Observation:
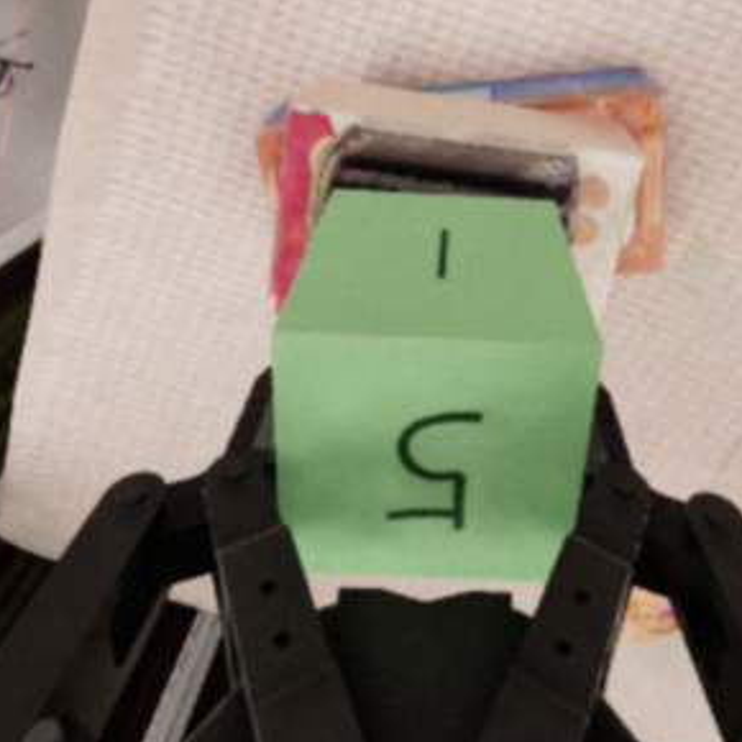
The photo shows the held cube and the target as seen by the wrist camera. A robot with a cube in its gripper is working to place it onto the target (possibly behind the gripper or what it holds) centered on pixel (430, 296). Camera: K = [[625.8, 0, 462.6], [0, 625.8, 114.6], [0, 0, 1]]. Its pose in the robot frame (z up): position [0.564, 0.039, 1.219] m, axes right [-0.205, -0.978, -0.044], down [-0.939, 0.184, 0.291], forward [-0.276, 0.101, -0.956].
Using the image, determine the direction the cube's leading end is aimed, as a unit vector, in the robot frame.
[0.04, 0.05, -1.00]

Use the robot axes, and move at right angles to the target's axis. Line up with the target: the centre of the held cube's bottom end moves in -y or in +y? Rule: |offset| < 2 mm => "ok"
+y

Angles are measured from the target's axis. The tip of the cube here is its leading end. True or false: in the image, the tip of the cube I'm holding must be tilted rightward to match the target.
True

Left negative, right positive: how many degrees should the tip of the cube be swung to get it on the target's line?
3.3°

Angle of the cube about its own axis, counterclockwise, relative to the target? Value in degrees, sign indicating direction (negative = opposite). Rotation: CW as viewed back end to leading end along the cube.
+3.8

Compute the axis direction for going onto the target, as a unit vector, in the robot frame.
[0.00, 0.00, -1.00]

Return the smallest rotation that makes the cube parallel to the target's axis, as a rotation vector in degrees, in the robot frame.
[-3, 2, 0]

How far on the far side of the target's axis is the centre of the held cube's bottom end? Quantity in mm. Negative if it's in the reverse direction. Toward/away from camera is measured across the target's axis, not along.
-8.9

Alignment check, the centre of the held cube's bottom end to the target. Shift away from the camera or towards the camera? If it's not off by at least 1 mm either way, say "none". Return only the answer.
away

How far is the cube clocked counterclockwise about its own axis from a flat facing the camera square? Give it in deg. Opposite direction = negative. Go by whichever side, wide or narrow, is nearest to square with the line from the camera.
-0.7

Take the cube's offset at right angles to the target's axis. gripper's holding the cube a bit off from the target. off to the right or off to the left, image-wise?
to the right

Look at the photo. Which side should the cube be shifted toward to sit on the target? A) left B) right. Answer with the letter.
A

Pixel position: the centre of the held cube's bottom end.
(438, 289)

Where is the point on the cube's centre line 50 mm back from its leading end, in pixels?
(433, 404)

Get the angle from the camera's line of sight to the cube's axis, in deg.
33.9 degrees

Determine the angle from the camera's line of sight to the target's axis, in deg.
33.5 degrees

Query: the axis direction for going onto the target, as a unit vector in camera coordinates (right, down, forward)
[0.04, -0.29, 0.96]

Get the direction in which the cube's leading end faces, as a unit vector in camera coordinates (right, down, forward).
[-0.01, -0.31, 0.95]

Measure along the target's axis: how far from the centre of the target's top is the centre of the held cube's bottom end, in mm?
8.5 mm

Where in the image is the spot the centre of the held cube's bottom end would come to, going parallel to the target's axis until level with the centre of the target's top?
(440, 275)

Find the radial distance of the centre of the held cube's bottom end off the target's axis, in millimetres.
9.2 mm
